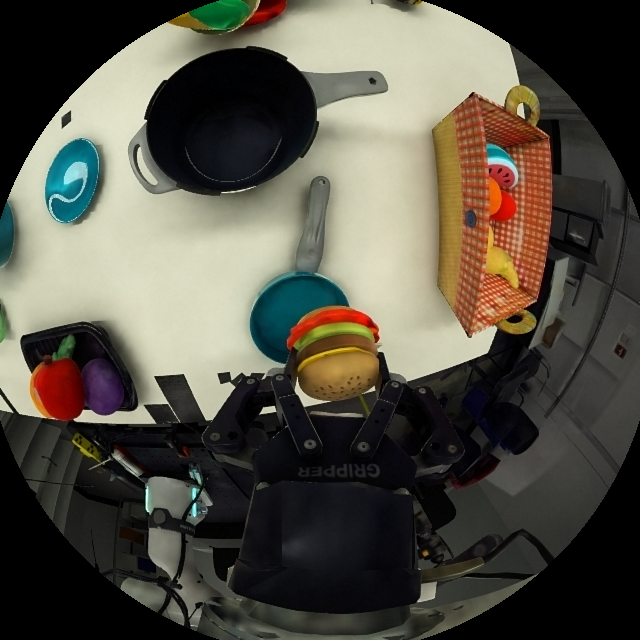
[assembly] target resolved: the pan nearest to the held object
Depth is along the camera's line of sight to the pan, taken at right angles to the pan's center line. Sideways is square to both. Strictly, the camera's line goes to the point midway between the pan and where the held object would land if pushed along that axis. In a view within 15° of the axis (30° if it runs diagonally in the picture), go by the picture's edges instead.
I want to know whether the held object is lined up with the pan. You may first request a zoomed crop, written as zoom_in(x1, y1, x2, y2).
zoom_in(150, 180, 400, 430)
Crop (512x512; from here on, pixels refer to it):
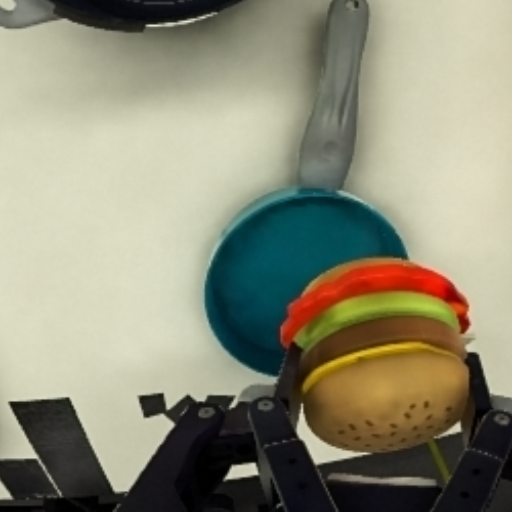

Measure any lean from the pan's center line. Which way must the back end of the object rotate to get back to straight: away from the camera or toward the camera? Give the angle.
Toward the camera, 21.0°

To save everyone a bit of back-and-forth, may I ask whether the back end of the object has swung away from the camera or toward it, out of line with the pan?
Away

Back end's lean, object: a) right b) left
b

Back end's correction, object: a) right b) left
a

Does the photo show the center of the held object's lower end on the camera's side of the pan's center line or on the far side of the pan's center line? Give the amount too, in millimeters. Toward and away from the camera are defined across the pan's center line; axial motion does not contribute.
15.7 mm to the camera's side

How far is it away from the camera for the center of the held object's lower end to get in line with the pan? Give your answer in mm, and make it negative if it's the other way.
+15.7
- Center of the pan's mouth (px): [311, 296]
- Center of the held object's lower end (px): [367, 298]
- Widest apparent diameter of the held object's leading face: 135 px
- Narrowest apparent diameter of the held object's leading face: 76 px
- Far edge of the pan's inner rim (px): [347, 366]
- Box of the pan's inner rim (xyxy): [207, 197, 407, 376]
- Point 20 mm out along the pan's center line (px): [318, 315]
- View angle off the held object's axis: 56.0 degrees
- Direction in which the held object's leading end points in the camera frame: [-0.14, -0.80, 0.59]
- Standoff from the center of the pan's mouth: 47.2 mm
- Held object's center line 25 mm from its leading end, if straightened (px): [385, 329]
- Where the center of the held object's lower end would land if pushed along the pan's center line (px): [341, 253]
